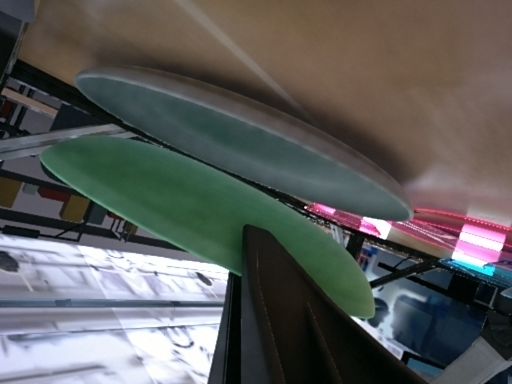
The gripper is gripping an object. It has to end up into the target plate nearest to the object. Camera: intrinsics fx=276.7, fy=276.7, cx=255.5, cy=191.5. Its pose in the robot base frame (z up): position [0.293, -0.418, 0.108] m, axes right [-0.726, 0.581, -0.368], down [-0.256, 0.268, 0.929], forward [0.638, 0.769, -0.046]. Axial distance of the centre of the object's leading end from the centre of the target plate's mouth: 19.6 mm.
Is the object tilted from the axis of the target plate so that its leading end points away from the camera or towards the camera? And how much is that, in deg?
away, 2 degrees
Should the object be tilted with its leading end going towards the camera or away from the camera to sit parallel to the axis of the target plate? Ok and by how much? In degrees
towards, 2 degrees
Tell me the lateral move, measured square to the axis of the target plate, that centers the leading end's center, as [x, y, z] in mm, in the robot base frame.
[5.6, 3.0, 0.0]
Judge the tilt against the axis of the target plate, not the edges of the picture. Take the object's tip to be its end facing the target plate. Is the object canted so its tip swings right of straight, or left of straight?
Right
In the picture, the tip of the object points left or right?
right
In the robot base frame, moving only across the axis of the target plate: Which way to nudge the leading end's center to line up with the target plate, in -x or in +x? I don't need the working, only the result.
+x
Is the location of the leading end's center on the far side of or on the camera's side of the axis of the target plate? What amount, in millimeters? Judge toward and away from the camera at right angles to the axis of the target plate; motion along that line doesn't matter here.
Hard to tell from this view: probably between 21 mm to the camera's side and 8 mm to the far side. I'd look again from closer, or from another side.
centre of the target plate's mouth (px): [245, 165]
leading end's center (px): [239, 187]
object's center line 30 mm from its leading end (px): [223, 219]
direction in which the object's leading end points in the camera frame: [0.44, -0.89, 0.08]
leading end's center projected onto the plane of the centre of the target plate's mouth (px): [248, 165]
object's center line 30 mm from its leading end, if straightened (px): [226, 220]
